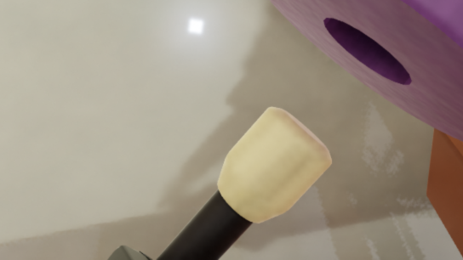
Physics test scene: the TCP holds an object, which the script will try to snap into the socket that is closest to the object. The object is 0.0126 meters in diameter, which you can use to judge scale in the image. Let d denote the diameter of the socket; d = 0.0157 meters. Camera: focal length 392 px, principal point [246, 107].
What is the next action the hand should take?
Swing the object's tail end 3.1° right and 3.3° towards the camera, pivoting on its leading end. Then guide it straight in.
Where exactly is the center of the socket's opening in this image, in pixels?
[365, 52]
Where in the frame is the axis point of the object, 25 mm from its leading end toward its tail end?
[200, 244]
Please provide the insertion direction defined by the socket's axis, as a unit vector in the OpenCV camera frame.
[0.62, -0.78, -0.06]
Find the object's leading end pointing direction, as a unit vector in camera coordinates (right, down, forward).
[0.65, -0.75, -0.12]
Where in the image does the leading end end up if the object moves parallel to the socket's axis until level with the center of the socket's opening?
[367, 53]
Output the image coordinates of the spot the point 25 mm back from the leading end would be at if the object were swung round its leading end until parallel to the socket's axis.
[204, 253]
